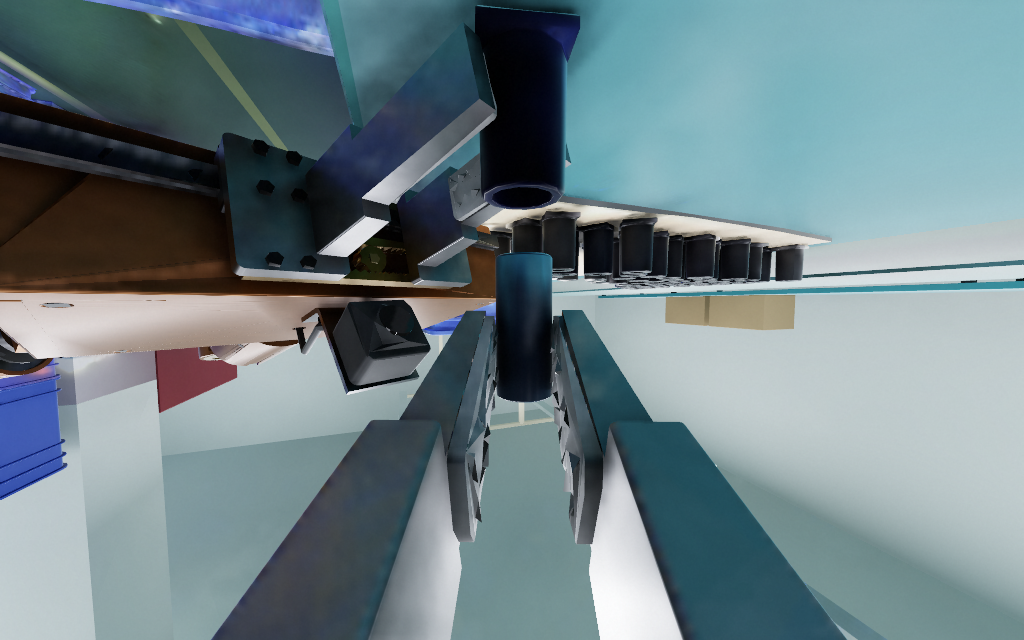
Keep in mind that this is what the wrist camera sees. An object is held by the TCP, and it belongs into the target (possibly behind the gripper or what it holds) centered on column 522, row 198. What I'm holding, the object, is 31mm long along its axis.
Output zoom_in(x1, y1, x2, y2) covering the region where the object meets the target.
zoom_in(370, 150, 670, 450)
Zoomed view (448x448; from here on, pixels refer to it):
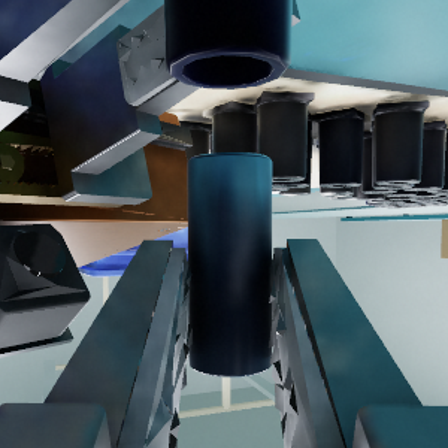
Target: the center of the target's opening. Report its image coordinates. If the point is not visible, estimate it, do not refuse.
[227, 72]
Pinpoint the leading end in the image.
[229, 159]
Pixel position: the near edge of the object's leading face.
[229, 151]
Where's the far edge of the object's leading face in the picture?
[229, 165]
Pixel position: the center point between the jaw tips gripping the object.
[229, 290]
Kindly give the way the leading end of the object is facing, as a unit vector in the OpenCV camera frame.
[0.00, -1.00, -0.04]
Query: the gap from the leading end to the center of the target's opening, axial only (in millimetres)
13.7 mm
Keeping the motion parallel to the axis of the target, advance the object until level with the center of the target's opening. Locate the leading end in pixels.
[229, 64]
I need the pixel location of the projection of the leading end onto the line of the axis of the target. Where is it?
[227, 162]
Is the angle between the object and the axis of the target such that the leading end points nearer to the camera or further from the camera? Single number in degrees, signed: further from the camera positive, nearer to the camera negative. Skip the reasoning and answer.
1
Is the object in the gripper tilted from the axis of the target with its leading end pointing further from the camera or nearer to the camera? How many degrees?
further, 1°
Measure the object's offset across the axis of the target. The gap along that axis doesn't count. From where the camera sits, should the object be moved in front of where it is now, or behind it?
behind
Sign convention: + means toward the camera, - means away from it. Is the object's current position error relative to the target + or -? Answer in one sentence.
The error is +.
